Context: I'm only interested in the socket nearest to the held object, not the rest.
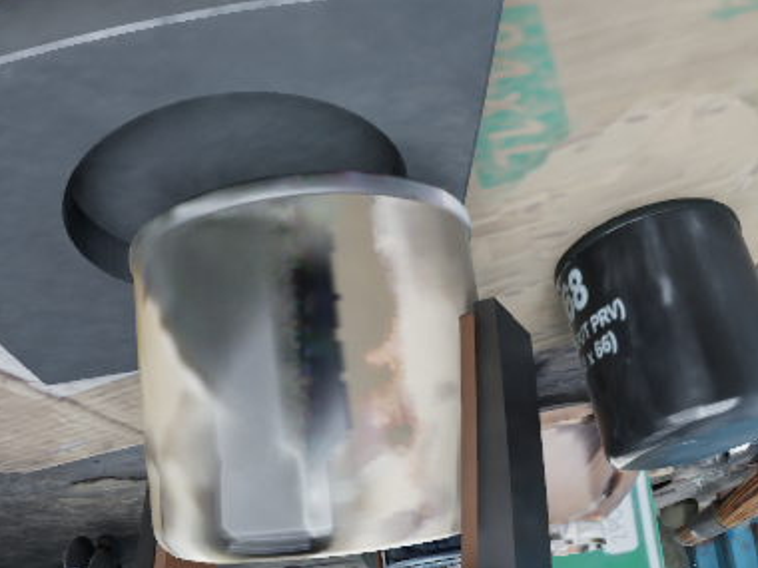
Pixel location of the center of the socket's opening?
(236, 213)

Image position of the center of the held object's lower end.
(299, 238)

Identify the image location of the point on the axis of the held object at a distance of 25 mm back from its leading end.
(312, 359)

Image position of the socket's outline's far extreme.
(251, 293)

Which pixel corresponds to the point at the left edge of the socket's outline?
(70, 238)

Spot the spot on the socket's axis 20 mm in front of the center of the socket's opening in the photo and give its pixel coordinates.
(244, 296)

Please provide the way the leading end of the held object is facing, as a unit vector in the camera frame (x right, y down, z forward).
[-0.11, -0.98, 0.15]

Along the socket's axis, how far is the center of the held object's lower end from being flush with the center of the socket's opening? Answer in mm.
9.6 mm

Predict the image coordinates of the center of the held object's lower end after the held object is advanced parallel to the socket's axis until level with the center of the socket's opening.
(293, 199)

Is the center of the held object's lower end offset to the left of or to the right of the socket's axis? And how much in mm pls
12.1 mm right

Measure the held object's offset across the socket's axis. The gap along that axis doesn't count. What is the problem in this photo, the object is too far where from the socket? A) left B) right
B

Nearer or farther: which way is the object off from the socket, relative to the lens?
Nearer

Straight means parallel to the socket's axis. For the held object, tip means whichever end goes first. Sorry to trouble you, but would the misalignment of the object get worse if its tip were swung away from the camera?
No

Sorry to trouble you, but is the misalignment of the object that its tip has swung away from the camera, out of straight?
No

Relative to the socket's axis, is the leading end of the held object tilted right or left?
right

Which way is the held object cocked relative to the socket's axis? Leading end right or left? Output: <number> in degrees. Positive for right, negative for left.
2
